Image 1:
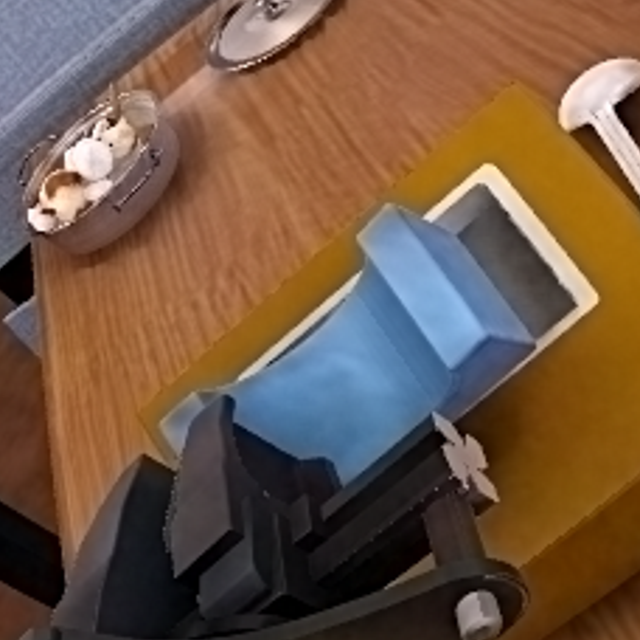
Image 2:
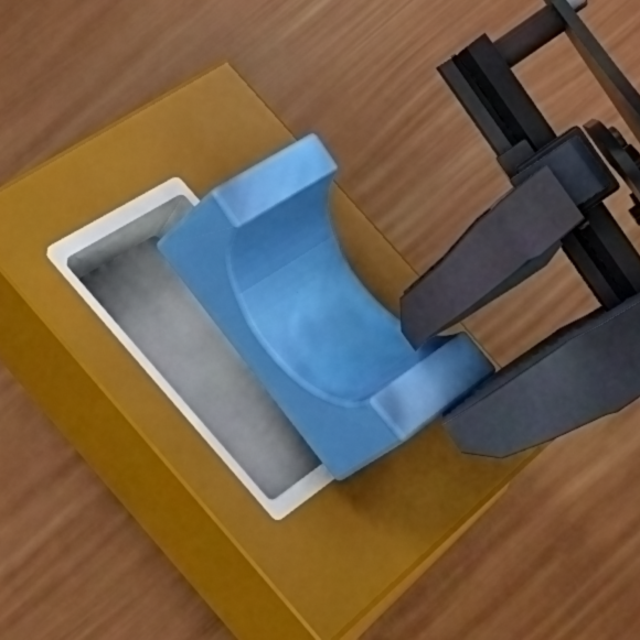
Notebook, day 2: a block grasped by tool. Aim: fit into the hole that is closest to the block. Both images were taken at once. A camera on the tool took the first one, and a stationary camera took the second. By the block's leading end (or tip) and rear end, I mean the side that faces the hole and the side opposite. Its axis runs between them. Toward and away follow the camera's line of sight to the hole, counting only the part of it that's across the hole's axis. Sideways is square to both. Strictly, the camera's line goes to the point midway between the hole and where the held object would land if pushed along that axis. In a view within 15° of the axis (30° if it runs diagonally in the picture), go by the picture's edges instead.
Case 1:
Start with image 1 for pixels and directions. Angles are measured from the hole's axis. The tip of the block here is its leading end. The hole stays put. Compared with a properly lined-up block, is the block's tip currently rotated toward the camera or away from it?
The tip is rotated 5° toward the camera.

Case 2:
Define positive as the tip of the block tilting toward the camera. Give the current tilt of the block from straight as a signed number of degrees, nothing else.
5

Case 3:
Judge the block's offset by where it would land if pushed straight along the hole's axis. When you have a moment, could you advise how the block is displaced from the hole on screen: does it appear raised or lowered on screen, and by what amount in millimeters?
Lowered, 11.2 mm

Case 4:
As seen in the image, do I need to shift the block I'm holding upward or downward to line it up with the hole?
upward

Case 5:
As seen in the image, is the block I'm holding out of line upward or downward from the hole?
downward

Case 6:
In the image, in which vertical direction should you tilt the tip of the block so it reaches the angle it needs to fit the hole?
Down
